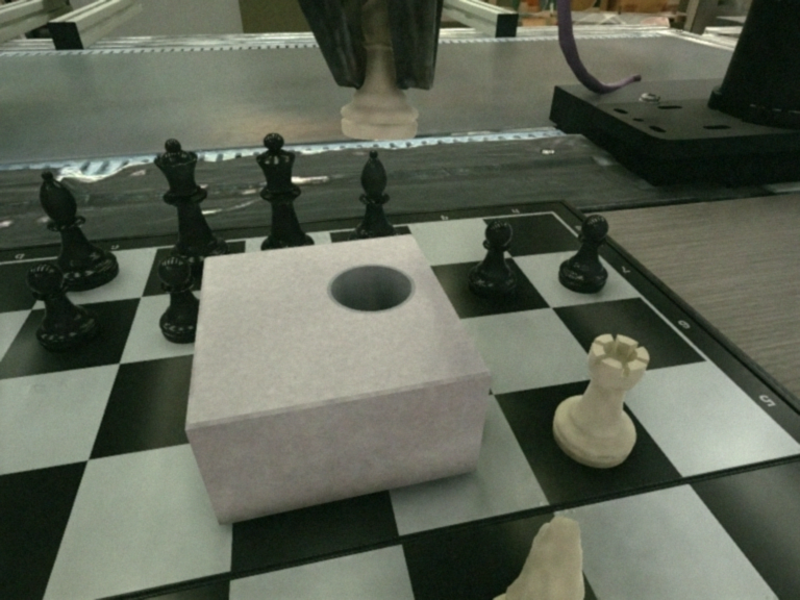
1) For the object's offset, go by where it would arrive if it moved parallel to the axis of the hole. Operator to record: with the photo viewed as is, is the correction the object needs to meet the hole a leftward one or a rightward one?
Leftward
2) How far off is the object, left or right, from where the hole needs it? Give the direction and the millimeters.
2.4 mm right
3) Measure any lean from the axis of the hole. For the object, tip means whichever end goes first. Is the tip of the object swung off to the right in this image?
No.
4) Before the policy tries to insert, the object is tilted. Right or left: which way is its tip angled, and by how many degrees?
Left, 2 degrees
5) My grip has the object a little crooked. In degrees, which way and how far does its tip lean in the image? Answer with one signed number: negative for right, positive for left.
2°
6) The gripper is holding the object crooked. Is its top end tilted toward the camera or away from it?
away
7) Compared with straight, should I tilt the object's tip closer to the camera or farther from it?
Farther from the camera.
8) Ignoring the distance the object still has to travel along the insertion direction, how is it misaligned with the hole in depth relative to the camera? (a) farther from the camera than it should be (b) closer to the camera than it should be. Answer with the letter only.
a
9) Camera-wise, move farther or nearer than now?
Nearer
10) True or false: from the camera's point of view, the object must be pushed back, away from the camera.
False
